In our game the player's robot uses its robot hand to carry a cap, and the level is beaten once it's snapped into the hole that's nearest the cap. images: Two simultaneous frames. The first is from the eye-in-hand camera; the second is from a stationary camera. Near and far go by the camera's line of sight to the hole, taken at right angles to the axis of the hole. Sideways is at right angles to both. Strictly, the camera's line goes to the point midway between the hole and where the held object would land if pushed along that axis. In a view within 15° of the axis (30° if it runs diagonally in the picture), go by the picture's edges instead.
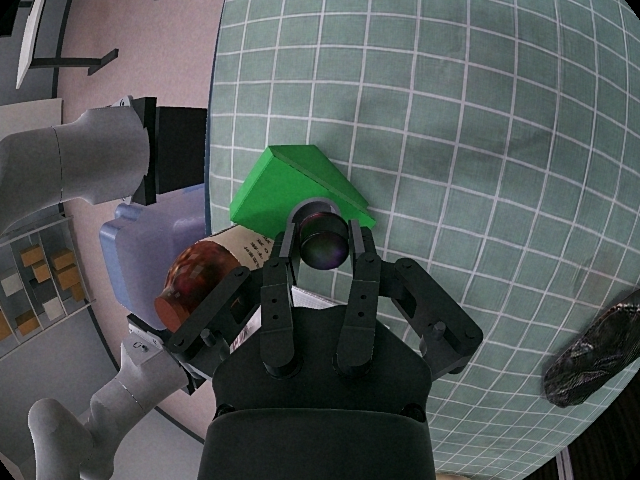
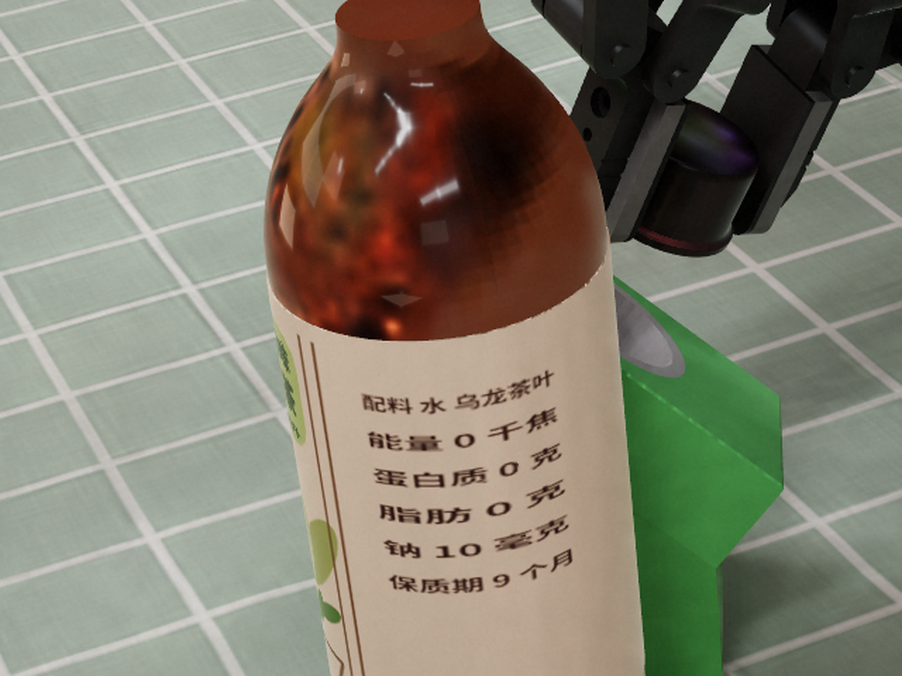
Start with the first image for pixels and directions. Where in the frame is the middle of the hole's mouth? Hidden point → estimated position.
[314, 222]
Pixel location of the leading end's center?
[323, 233]
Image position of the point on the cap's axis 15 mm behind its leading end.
[324, 246]
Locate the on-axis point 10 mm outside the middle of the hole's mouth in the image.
[318, 229]
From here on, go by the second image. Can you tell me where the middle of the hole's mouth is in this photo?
[608, 312]
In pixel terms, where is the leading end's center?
[658, 210]
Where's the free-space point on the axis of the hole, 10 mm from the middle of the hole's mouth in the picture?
[635, 278]
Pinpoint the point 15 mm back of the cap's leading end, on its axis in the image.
[685, 155]
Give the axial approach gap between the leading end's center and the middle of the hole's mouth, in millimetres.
24 mm
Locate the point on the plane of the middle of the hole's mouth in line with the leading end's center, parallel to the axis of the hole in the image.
[592, 293]
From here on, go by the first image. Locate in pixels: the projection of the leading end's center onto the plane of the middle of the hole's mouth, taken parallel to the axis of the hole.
[313, 215]
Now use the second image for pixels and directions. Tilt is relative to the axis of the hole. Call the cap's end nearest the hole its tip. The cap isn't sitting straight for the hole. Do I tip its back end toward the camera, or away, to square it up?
Away
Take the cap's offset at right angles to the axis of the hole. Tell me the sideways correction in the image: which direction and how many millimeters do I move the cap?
Right, 5 mm
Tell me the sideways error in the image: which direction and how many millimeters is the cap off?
Left, 5 mm
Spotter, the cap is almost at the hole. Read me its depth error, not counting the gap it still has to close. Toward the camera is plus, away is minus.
-4 mm
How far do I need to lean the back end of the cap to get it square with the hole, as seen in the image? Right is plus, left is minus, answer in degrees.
11°
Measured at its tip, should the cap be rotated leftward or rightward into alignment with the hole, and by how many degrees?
Leftward, 11°
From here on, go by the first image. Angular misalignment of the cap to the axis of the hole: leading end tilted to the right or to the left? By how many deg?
right, 17 degrees
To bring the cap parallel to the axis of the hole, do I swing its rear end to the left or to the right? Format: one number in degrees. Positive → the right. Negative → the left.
17
